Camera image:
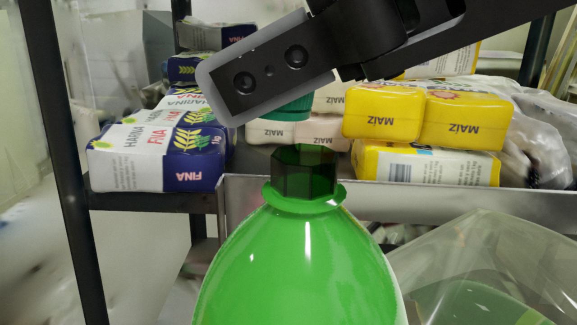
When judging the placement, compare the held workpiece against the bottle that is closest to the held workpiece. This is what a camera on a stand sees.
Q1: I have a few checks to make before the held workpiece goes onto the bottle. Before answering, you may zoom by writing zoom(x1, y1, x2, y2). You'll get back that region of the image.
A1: zoom(140, 10, 390, 260)
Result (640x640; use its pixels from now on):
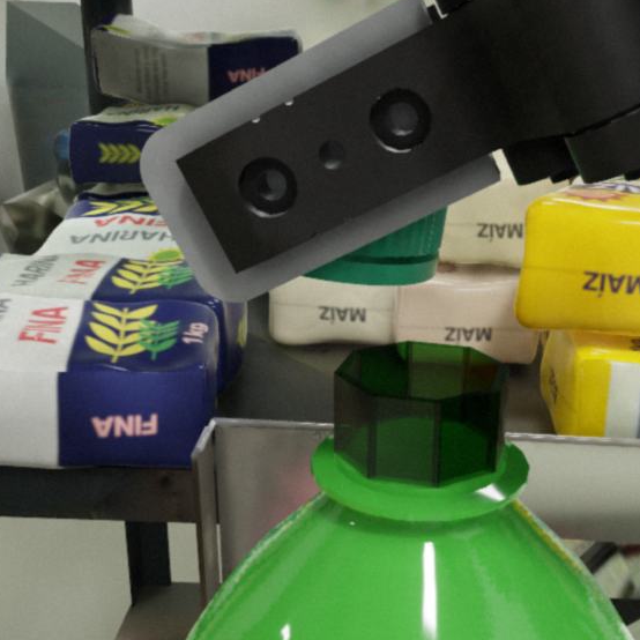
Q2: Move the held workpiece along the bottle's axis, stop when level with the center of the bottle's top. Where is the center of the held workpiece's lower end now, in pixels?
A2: [325, 367]
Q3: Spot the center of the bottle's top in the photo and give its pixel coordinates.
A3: [423, 369]
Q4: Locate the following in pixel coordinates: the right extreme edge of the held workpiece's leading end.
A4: [435, 271]
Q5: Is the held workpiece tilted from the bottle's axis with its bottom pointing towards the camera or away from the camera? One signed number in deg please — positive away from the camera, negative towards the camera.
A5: -1
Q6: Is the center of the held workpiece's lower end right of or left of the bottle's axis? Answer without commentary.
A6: left
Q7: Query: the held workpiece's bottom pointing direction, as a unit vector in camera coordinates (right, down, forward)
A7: [-0.17, 0.92, 0.35]
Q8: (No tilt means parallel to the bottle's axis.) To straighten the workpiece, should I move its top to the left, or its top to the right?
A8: Top to the left
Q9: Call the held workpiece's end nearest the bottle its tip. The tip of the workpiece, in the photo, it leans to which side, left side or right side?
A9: left
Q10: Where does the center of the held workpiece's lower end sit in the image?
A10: [325, 252]
